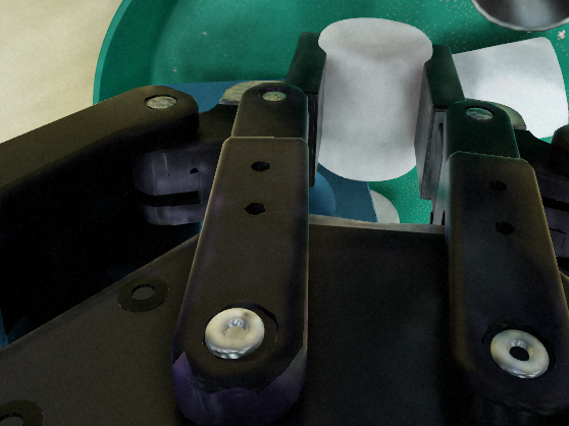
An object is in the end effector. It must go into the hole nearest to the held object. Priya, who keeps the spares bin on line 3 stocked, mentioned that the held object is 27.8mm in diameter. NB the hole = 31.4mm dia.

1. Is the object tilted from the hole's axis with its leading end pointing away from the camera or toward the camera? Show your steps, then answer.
Leading end at (365, 152)
30 mm back along its center line: (375, 44)
If it were straight, that would be at (375, 55)
The difference has a component of 11.6 px away from the camera
At about 2.36 px/mm, that's 11.6 / 2.36 = 4.9 mm
Its back end leans asin(4.9 / 30) = 9° that way, so its leading end points toward the camera
=> toward

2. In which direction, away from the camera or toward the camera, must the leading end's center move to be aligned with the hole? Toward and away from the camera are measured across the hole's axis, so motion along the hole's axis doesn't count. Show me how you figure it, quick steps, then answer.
Leading end at (365, 152), hole at (269, 203)
Gap along the axis ≈ 4.3 mm
Pushed straight in, it lands at (364, 165)
Its miss has a component of 41.6 px away from the camera
Scale that way ≈ 2.92 px/mm
Offset = 41.6 / 2.92 = 14.2 mm
=> toward
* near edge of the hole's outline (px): (261, 258)
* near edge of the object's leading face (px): (367, 185)
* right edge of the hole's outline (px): (335, 205)
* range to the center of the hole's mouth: 15.1 cm
